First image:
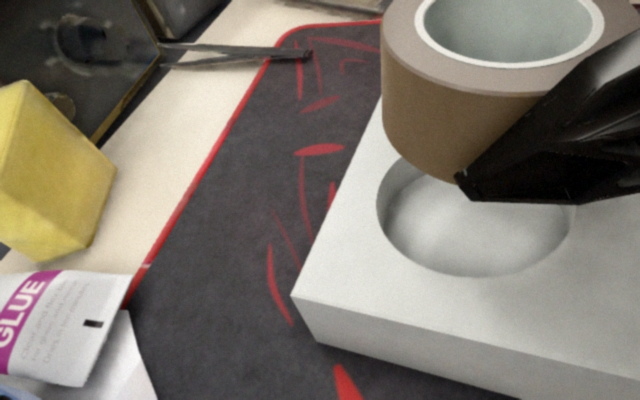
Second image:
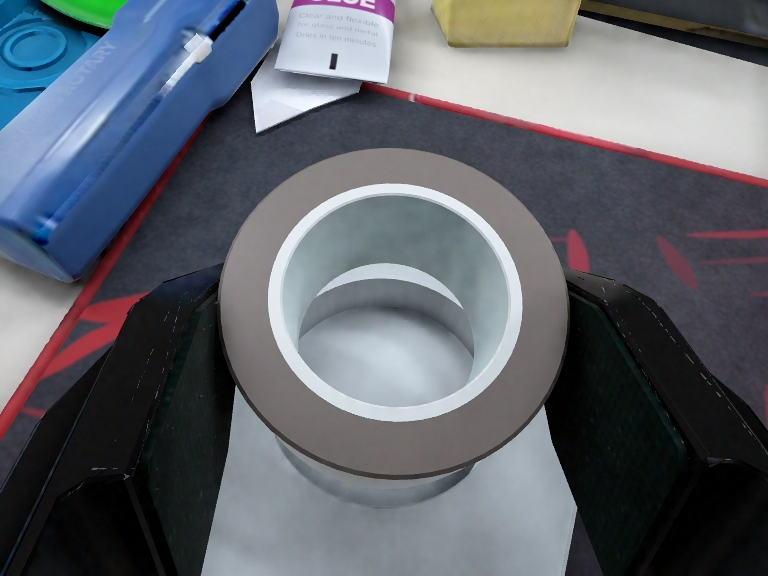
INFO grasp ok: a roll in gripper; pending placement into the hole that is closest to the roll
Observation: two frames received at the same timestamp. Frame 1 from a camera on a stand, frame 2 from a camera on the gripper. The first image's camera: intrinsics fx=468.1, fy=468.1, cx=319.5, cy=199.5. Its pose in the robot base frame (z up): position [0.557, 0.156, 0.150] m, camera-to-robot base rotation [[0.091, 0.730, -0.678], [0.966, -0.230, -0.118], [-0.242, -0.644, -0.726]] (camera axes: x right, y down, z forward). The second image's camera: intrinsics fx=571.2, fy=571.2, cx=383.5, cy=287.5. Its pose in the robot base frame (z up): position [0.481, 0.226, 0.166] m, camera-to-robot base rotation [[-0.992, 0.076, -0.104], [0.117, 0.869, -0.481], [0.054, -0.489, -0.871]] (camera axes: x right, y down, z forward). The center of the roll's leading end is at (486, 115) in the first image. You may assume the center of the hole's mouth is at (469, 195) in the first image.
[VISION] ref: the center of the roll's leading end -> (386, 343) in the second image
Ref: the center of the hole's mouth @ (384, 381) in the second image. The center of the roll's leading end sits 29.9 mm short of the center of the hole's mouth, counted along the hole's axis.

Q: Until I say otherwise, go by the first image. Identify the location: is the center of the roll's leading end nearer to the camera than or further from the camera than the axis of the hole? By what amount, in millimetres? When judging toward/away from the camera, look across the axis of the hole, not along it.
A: Nearer, 0.5 mm
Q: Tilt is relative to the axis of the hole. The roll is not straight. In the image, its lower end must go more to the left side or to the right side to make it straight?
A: right
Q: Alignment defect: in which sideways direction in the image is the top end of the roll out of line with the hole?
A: Right
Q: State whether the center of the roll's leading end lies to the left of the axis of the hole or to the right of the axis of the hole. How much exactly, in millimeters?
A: Right, 4.0 mm
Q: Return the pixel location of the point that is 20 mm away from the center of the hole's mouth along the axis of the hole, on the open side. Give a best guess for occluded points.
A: (468, 145)
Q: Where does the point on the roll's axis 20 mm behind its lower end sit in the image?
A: (500, 38)
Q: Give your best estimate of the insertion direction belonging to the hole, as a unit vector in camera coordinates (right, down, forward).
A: [0.24, 0.64, 0.73]
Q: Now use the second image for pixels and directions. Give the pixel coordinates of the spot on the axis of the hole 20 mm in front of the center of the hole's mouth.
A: (390, 345)
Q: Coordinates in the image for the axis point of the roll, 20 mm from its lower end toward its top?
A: (394, 304)
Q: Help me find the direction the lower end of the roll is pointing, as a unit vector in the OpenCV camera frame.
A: [-0.05, 0.37, 0.93]
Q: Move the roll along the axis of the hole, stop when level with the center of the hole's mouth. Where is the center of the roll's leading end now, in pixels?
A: (379, 397)
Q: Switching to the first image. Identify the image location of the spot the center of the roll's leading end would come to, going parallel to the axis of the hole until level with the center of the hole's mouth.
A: (484, 197)
